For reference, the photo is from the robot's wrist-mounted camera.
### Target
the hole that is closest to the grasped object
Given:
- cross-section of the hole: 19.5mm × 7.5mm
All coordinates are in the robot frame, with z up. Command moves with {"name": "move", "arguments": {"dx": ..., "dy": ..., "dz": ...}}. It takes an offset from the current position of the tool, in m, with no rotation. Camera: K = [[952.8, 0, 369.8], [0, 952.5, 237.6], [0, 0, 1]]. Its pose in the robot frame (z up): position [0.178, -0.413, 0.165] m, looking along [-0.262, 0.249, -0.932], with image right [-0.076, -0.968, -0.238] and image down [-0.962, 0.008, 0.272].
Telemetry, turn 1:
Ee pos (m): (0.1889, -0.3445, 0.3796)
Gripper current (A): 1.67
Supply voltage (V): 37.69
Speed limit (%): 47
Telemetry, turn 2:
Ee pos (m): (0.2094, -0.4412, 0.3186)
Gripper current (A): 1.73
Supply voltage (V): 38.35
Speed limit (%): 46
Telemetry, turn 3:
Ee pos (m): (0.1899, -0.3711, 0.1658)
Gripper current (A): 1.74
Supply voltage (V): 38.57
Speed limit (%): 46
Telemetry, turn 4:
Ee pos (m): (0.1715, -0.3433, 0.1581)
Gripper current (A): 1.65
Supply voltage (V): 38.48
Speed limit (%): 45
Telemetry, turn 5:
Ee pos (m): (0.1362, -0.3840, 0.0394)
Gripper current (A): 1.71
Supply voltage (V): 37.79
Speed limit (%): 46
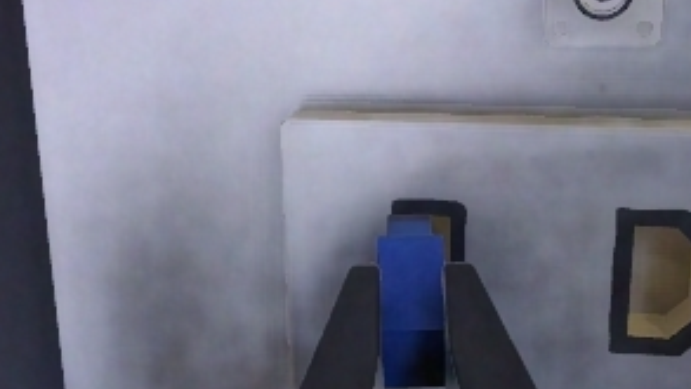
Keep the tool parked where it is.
{"name": "move", "arguments": {"dx": 0.0000, "dy": 0.0000, "dz": 0.0000}}
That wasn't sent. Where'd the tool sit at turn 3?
(0.1899, -0.3711, 0.1658)
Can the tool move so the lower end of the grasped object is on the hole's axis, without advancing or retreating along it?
{"name": "move", "arguments": {"dx": -0.0023, "dy": -0.0022, "dz": 0.0000}}
